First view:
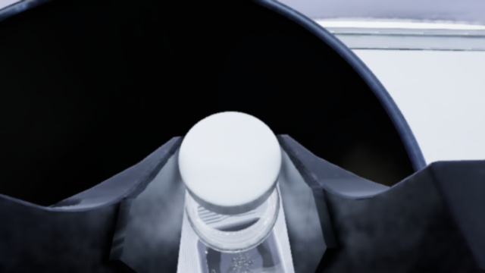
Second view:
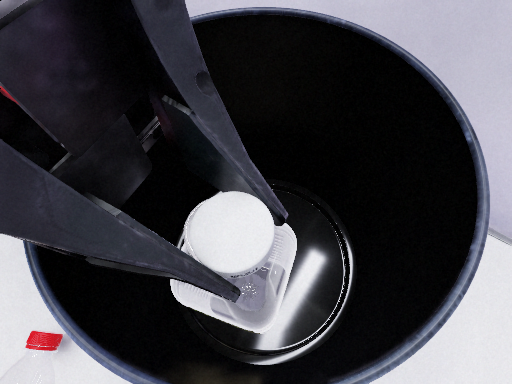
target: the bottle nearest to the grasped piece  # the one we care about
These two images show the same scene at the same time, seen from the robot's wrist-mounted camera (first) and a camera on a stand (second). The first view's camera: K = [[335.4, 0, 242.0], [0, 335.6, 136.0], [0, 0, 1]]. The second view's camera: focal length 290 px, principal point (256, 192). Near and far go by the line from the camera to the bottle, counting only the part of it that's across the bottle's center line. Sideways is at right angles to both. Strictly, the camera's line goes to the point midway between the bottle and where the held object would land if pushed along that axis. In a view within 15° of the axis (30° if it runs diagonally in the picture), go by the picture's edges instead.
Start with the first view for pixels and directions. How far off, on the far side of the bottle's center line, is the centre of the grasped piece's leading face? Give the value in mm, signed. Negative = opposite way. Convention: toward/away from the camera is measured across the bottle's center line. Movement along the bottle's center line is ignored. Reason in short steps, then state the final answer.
The first view: bottom at (231, 167), bottle at (230, 191)
The second view: bottom at (234, 237), bottle at (218, 227)
Let g be the gap along the axis, d the offset away from the first view's camera, and s the offset to the right in the first view
s ≈ 1.4 mm
In the first view it looks 9.5 mm out along the axis: 0.32 g + 0.95 d - 0.02 s = 9.5
In the second view it looks -8.0 mm out along the axis: 0.38 g - 0.74 d - 0.56 s = -8.0
Solving: g = 0.3 mm, d = 9.9 mm
=> 9.9
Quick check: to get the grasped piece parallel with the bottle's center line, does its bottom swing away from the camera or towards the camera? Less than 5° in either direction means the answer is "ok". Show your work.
If it were straight, the grasped piece would be seen about 23° from end-on
It's seen about 22° from end-on
Its top leans 23 - 22 = 1° towards the camera, so its bottom points away from the camera
=> ok
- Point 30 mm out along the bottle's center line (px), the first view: (226, 161)
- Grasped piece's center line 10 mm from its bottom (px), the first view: (230, 157)
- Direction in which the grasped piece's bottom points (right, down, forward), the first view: [0.01, 0.46, 0.89]
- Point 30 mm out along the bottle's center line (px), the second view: (206, 202)
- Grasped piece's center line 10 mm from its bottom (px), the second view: (232, 230)
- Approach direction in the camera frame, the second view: [0.05, 0.45, 0.89]
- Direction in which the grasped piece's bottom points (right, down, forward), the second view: [0.06, 0.44, 0.89]
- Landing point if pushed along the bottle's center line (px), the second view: (234, 237)
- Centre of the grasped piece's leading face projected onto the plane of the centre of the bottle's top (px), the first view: (231, 167)
